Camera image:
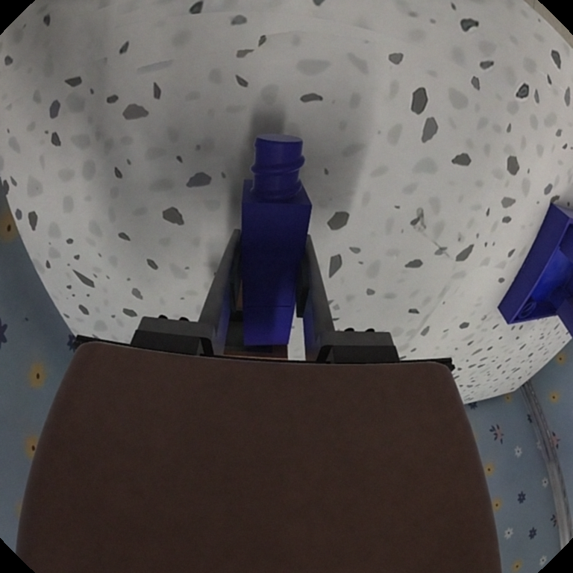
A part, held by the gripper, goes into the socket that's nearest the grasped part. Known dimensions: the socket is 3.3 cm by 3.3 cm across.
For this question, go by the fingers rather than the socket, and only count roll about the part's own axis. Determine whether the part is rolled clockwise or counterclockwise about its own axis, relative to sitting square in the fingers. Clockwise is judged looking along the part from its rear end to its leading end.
counterclockwise
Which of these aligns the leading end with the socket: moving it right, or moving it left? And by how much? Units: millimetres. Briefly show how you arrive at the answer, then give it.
Leading end at (265, 327), socket at (244, 328)
Gap along the axis ≈ 1.9 mm
Pushed straight in, it lands at (265, 329)
Its miss has a component of 20.2 px right
Scale that way ≈ 1.4 px/mm
Offset = 20.2 / 1.4 = 14.4 mm
So: 14.4 mm left
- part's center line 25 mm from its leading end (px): (266, 303)
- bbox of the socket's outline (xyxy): [218, 309, 268, 348]
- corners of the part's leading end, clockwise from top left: (244, 312), (283, 311), (288, 344), (244, 345)
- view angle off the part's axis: 39°
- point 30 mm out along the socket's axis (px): (243, 298)
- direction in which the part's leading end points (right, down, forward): [-0.10, 0.74, 0.67]
